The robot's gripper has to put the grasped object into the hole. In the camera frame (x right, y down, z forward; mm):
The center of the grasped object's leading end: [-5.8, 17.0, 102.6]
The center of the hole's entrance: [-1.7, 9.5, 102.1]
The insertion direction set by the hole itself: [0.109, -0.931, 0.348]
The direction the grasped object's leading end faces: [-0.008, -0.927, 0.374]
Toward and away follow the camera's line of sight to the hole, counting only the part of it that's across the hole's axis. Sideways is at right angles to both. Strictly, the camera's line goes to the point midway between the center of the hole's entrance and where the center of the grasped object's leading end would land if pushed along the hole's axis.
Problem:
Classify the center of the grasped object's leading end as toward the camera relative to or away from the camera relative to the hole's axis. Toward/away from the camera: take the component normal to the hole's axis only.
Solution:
away
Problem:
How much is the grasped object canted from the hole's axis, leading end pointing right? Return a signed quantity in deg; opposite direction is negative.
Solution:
-7
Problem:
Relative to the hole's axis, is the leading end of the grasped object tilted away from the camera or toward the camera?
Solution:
away
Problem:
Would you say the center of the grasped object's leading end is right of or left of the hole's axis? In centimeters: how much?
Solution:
left, 0.31 cm
